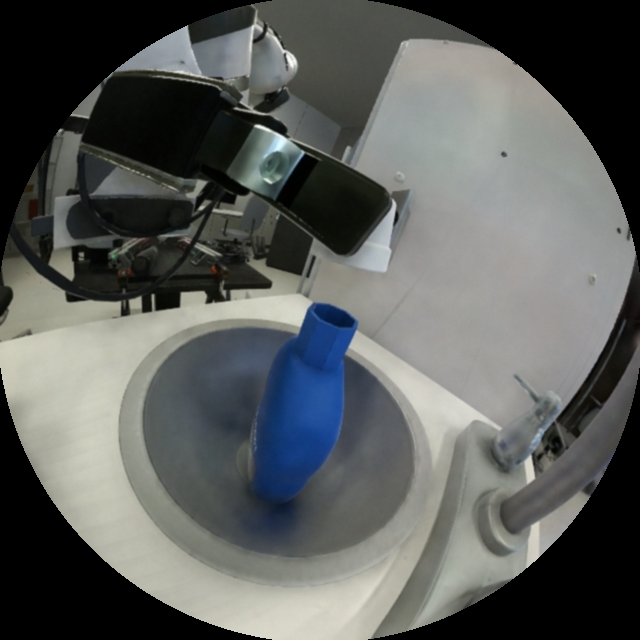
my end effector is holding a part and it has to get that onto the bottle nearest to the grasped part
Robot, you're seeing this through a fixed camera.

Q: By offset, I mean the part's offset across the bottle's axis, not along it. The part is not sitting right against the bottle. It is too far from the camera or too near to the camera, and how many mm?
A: Too near to the camera, by 2 mm.
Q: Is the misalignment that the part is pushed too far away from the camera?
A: No
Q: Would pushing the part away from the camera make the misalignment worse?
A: No
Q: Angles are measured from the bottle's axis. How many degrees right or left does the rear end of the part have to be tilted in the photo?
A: 8° right.
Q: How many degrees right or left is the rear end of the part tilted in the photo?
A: 8° left.
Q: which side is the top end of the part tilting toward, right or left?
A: left
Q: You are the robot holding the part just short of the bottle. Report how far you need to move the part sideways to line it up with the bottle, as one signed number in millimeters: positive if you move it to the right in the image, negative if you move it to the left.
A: +2 mm
